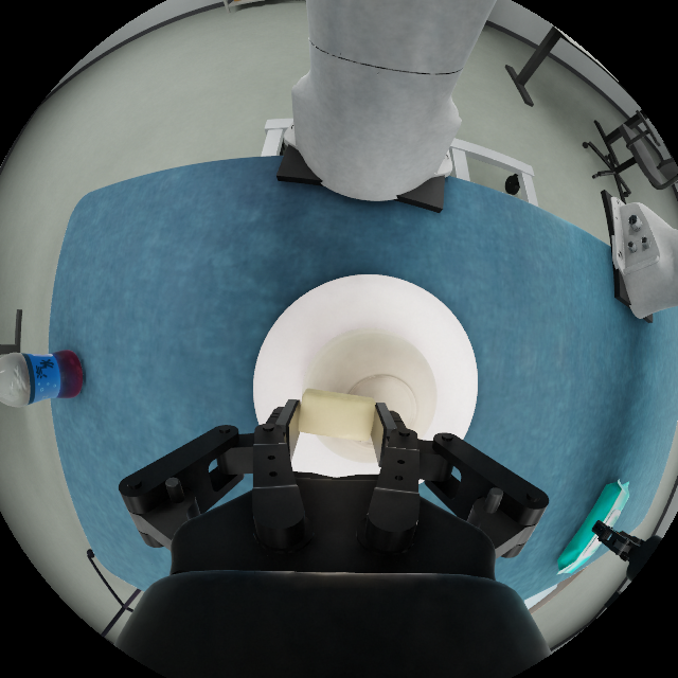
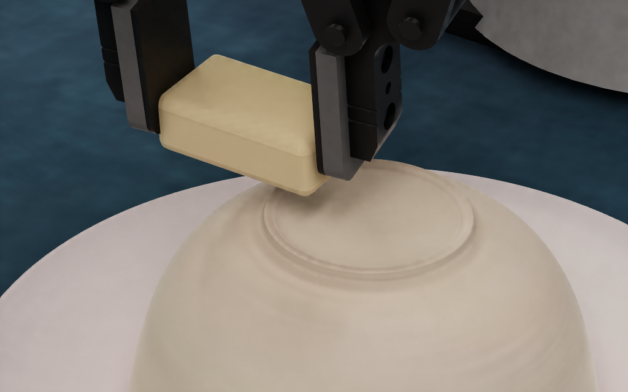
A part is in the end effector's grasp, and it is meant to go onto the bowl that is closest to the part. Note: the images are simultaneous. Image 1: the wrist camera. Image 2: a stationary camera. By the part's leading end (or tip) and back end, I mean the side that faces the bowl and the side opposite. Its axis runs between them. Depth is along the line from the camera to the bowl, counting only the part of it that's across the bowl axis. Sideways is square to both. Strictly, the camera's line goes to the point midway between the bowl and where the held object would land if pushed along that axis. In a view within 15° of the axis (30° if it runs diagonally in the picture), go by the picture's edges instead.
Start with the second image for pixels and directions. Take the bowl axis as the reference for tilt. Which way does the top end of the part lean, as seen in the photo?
Left
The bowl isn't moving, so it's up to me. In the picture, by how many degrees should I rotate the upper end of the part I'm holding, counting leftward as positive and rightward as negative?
-2.3°
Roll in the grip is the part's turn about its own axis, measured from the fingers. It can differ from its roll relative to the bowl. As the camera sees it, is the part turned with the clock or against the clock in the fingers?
with
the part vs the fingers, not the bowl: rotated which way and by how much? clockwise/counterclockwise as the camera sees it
clockwise, 6.9°
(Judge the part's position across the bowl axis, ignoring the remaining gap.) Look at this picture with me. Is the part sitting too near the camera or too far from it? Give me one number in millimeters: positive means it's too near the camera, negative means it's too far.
-14.6 mm
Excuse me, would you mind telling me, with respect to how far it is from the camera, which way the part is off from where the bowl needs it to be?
Too far from the camera
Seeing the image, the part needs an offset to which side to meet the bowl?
The right
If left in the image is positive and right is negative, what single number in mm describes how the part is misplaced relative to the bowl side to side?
+25.2 mm
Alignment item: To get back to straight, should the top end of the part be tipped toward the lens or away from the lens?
The top end should be tipped 3.7° away from the lens.
